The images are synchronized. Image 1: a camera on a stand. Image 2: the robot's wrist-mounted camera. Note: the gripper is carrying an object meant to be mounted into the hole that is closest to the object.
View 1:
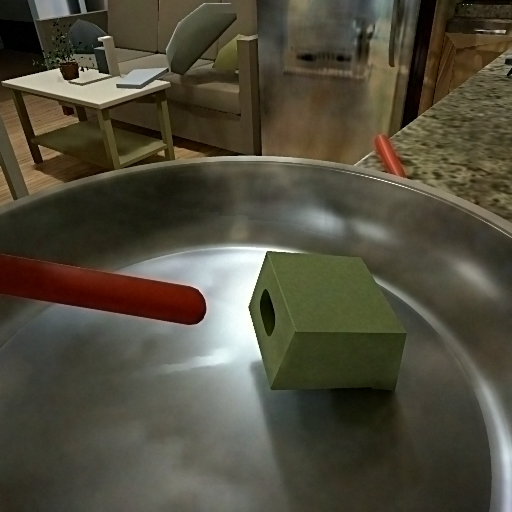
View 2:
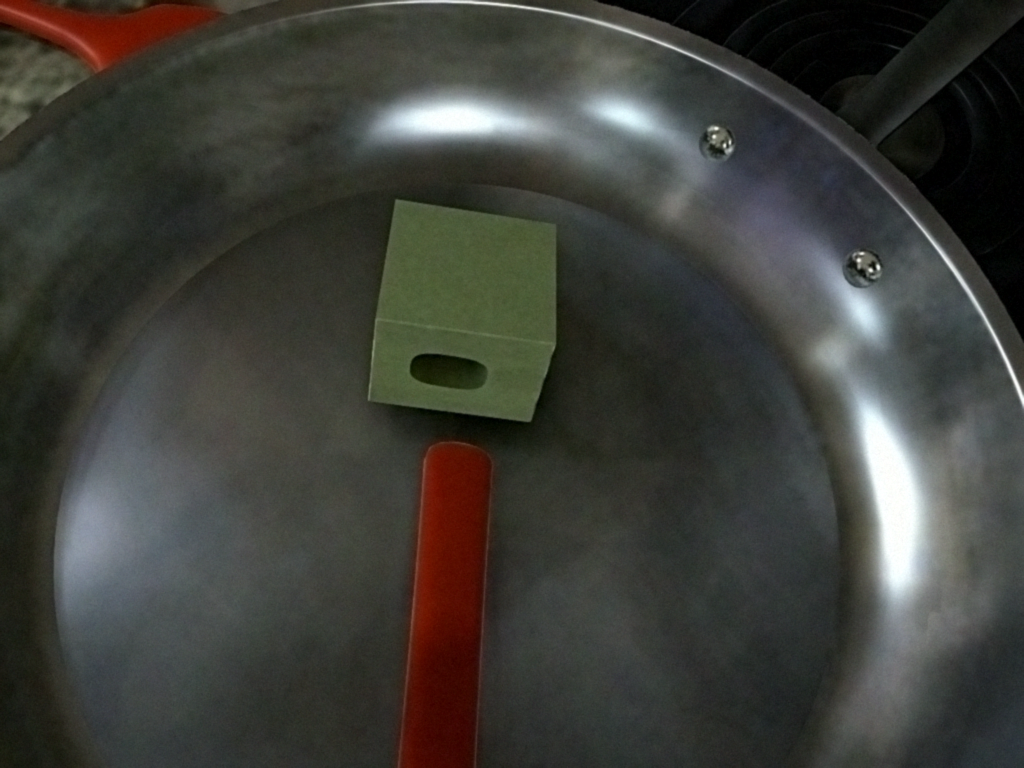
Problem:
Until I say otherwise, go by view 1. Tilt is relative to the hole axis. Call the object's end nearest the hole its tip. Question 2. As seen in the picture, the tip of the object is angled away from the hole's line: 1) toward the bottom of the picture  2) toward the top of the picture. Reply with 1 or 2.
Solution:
1
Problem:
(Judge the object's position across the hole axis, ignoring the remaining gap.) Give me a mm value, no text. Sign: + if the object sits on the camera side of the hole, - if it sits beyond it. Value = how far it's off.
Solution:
6.8
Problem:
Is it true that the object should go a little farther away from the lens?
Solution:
Yes
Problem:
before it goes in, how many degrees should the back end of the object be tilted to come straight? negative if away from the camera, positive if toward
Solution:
-7°
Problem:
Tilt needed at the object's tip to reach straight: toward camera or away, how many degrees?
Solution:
Toward, 7°
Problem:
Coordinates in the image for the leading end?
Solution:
[204, 307]
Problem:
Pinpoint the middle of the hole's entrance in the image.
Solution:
[267, 312]
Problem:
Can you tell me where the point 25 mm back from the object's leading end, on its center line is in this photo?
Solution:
[139, 296]
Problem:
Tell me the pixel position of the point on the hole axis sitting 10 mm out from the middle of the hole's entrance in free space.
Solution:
[244, 311]
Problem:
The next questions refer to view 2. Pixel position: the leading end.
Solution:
[459, 448]
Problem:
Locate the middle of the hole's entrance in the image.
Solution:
[448, 371]
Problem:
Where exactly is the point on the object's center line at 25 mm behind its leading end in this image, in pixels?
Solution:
[453, 527]
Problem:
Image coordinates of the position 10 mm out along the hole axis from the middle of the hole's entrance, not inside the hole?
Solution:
[446, 401]
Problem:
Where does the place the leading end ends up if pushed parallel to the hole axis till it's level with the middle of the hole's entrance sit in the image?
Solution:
[466, 360]
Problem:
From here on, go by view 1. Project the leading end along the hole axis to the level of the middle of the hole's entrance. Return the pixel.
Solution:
[273, 309]
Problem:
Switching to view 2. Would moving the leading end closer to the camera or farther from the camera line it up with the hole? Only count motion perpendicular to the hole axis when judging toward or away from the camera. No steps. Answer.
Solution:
farther
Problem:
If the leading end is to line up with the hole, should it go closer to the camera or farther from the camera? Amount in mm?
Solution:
5.3 mm farther
